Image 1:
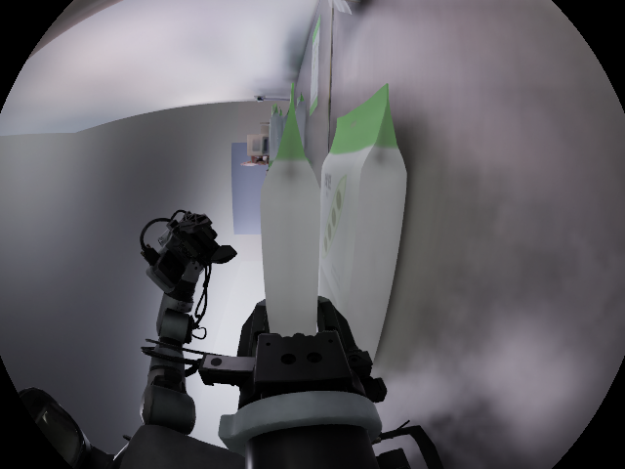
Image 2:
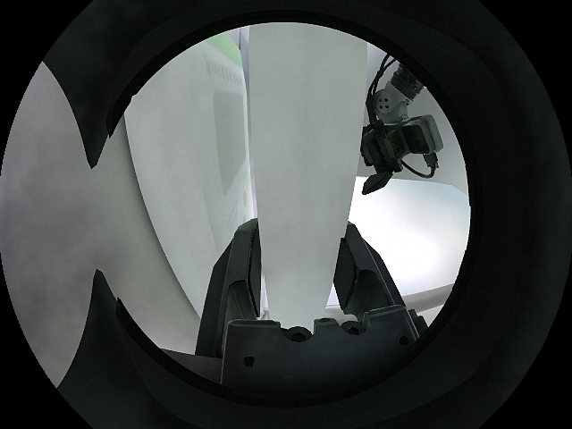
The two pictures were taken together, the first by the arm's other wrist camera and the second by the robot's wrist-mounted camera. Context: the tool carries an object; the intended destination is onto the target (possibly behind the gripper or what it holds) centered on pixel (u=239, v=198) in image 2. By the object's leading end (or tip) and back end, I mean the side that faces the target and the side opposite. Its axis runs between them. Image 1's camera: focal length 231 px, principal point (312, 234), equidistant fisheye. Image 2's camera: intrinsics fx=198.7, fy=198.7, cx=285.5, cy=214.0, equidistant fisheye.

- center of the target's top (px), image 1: (329, 262)
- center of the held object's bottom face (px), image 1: (307, 284)
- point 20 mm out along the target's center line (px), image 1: (308, 263)
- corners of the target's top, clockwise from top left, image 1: (321, 165), (359, 167), (336, 378), (315, 302)
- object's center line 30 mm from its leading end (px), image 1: (274, 285)
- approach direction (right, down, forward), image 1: [0.99, -0.01, 0.14]
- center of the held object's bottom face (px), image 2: (266, 188)
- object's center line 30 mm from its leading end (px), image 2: (310, 187)
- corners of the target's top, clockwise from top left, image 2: (189, 58), (247, 84), (256, 236), (244, 332)
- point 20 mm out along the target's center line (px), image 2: (264, 197)
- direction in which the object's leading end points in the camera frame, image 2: [-1.00, 0.02, -0.04]
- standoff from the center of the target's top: 22.7 mm
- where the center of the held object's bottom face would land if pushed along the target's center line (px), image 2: (234, 189)
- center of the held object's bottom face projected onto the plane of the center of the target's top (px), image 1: (331, 283)
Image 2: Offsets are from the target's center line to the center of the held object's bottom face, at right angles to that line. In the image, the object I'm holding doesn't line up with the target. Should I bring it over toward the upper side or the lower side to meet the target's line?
lower
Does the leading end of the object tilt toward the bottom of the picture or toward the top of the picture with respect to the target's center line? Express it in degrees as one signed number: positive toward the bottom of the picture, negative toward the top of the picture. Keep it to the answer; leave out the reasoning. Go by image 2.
+1
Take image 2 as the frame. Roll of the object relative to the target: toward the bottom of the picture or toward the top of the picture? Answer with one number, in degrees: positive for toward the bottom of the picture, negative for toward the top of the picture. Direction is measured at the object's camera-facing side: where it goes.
+1
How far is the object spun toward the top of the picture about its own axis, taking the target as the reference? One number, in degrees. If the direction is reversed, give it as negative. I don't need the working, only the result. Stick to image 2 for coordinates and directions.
-1
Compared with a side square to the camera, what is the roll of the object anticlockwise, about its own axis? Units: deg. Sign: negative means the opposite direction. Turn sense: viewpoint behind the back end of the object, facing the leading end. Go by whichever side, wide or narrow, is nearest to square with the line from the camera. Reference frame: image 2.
+26
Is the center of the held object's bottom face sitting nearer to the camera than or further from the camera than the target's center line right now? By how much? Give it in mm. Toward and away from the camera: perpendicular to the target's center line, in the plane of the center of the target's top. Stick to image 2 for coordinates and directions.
nearer, 19.4 mm
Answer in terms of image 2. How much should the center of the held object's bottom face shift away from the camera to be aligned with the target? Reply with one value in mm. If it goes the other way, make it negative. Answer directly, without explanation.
+19.4
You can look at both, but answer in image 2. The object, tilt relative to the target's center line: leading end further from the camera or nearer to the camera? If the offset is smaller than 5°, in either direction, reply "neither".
neither
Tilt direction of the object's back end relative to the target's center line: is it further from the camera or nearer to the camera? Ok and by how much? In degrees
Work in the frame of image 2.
0°
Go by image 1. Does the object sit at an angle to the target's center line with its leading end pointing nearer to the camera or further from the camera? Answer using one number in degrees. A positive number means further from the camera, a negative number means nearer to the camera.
-1
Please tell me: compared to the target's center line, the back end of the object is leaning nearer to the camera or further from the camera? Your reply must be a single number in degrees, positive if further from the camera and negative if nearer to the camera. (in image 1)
+1
